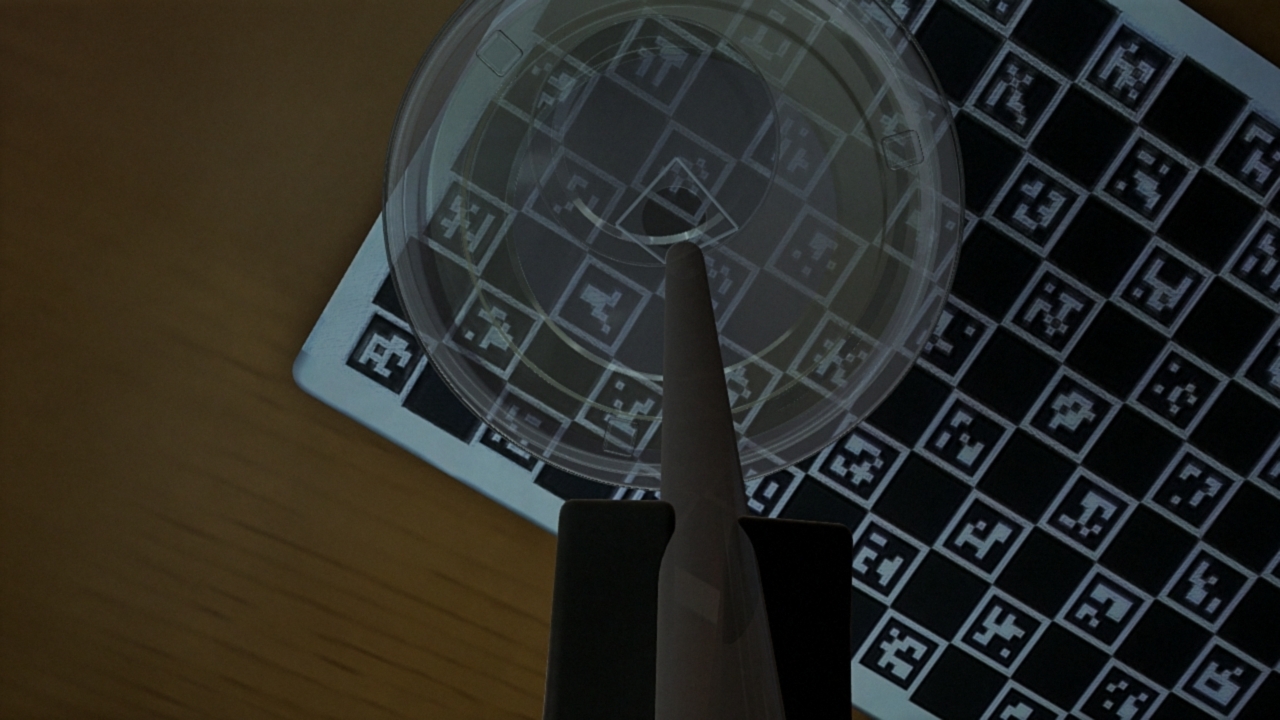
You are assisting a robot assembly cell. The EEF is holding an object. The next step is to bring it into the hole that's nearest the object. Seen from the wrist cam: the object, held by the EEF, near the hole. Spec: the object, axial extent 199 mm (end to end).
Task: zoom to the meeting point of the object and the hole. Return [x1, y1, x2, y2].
[600, 140, 820, 360]
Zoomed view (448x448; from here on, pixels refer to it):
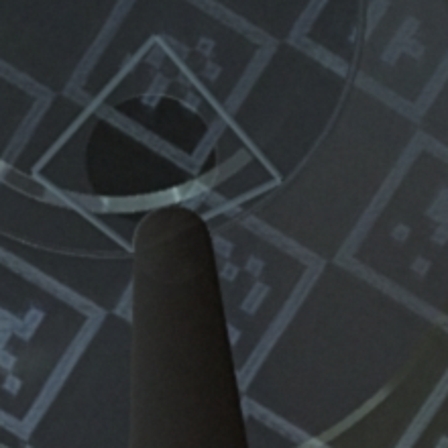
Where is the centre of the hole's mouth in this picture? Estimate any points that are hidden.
(164, 149)
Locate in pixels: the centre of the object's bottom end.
(172, 244)
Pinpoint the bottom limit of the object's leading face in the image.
(172, 284)
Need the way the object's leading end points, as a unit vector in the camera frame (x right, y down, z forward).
[0.02, -0.19, 0.98]
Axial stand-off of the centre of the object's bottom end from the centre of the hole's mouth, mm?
Can't tell exactly when looking along the axis: probably 26 to 53 mm. A side view would help.
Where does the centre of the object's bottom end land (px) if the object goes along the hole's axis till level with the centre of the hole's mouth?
(165, 171)
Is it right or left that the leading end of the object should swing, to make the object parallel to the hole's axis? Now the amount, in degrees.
left, 1 degree
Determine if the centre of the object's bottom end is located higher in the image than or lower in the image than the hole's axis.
lower
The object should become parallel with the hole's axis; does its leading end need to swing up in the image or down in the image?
up
